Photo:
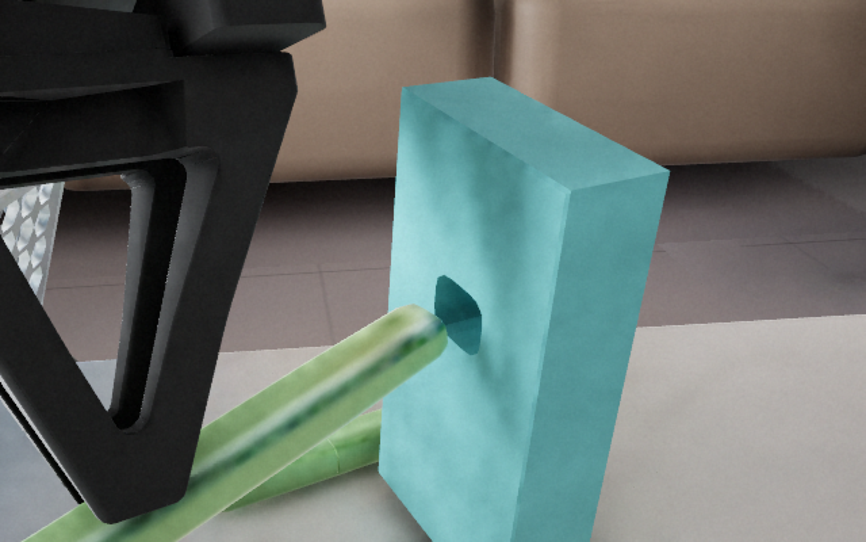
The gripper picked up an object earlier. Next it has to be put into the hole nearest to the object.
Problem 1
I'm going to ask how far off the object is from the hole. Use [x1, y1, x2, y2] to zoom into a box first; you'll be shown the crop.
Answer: [190, 130, 540, 480]
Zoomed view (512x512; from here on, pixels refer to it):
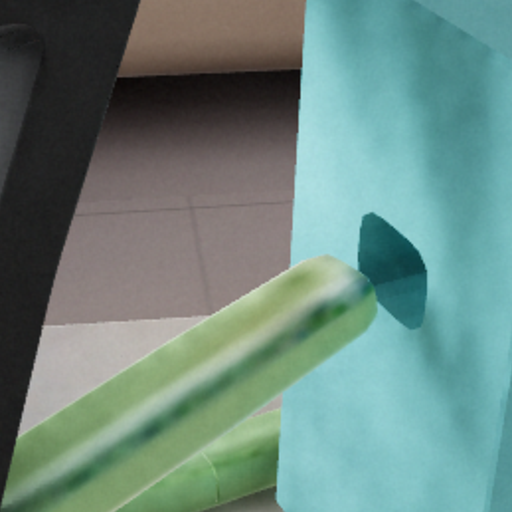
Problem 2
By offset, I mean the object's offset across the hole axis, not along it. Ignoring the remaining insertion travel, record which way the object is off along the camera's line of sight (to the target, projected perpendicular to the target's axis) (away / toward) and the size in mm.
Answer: Toward, 1 mm
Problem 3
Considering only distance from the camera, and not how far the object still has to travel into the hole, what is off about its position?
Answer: It is too close to the camera
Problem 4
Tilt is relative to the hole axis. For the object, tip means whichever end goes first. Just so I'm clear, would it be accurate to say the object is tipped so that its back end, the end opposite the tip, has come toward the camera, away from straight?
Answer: Yes
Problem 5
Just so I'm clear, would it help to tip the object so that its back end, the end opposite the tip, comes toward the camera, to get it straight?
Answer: No
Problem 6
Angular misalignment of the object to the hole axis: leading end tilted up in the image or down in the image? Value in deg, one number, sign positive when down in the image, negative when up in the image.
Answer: -16.2
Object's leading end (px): [353, 283]
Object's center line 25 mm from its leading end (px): [224, 368]
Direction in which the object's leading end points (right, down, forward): [0.73, -0.45, 0.52]
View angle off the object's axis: 60.8°
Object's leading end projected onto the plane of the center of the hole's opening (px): [396, 271]
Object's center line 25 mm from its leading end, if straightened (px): [202, 323]
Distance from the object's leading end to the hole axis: 2 mm
